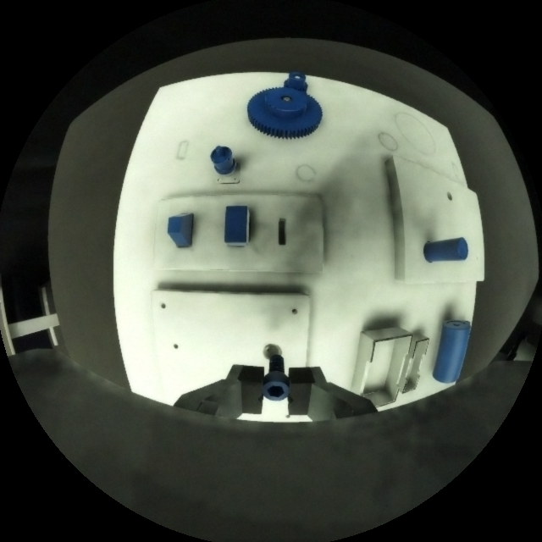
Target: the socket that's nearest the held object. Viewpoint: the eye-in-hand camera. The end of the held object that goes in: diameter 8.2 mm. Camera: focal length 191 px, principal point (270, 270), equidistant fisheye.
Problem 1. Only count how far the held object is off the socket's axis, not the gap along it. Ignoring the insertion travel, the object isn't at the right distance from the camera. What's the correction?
Move it farther from the camera.
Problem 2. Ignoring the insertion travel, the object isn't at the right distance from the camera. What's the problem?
It's too close to the camera.
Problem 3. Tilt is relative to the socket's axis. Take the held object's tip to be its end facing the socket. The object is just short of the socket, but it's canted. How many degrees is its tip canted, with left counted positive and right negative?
-4.9°
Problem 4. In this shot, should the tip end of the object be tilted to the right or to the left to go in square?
It should be tilted to the left.
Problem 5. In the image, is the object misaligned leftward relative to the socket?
No
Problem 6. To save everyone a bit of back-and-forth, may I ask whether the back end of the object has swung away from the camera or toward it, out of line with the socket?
Away
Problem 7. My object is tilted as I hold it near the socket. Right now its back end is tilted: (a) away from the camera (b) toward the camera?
a
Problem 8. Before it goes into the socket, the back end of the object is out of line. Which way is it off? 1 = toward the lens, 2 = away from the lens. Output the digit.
2
